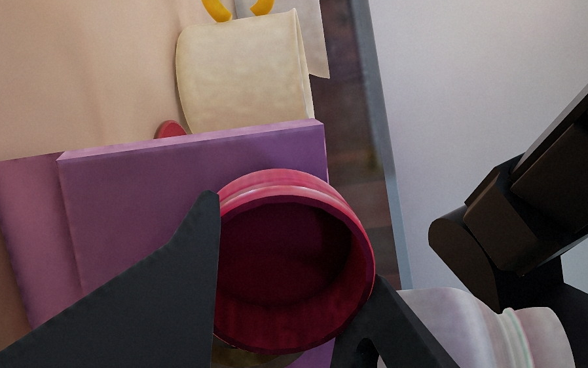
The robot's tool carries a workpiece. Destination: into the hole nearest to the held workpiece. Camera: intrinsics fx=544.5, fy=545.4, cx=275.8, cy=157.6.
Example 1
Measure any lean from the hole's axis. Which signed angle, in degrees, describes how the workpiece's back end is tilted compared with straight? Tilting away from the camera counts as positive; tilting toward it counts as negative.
+7°
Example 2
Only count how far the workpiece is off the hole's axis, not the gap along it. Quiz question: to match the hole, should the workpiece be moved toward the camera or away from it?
Away from it
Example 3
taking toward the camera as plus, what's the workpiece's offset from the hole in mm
+29 mm
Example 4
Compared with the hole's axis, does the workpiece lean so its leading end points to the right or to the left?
right
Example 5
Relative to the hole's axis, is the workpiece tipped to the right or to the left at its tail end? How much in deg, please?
left, 7 deg
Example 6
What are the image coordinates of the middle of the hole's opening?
[246, 305]
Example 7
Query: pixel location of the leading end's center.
[275, 239]
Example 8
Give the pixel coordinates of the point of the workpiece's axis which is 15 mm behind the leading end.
[280, 273]
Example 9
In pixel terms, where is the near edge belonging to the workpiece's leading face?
[252, 170]
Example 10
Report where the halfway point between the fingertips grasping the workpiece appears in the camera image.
[284, 252]
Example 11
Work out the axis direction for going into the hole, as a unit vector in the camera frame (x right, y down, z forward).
[-0.17, -0.21, 0.96]
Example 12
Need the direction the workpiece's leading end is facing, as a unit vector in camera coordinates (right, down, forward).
[-0.08, -0.36, 0.93]
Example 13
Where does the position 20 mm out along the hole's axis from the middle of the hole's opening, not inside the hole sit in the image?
[255, 339]
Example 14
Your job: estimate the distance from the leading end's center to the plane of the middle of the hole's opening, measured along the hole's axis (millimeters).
28 mm
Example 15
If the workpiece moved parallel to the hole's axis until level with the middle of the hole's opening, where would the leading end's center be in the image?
[259, 206]
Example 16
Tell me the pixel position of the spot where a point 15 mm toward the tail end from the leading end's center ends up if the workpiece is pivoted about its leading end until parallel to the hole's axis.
[287, 263]
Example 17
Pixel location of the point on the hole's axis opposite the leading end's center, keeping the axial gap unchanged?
[259, 355]
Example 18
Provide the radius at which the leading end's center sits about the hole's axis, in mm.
32 mm
